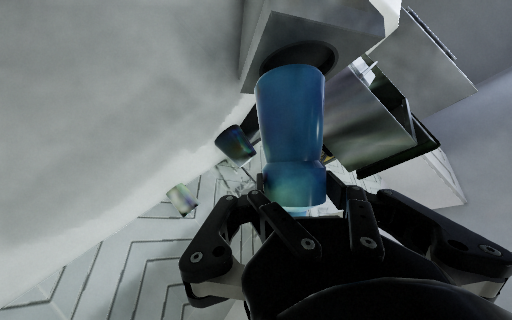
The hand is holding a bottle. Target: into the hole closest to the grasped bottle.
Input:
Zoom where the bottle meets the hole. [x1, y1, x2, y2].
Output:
[160, 30, 410, 280]
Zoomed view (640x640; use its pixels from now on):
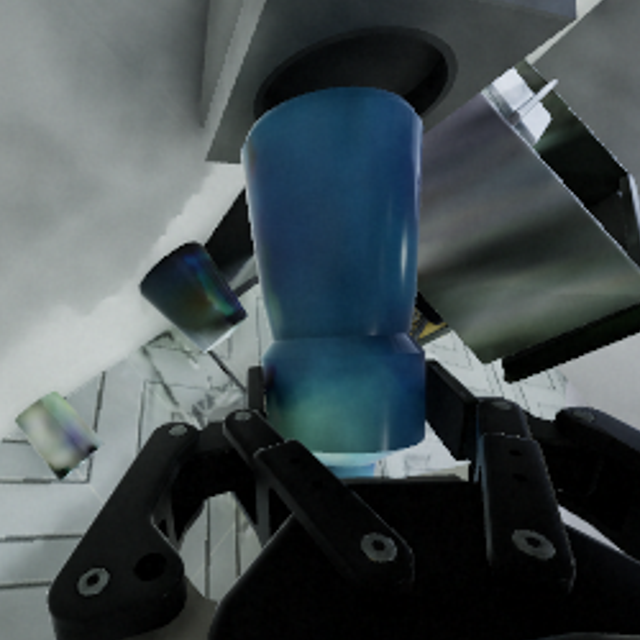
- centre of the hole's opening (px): [349, 102]
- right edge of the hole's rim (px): [446, 83]
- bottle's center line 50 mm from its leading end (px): [334, 257]
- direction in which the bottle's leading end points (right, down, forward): [-0.05, -1.00, 0.03]
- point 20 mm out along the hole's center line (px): [352, 150]
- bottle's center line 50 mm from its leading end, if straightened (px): [335, 257]
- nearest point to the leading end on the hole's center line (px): [351, 135]
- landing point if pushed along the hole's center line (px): [325, 105]
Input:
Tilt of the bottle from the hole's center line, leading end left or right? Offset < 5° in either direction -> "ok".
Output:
ok
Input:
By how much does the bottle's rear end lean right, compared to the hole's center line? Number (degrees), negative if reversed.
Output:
-1
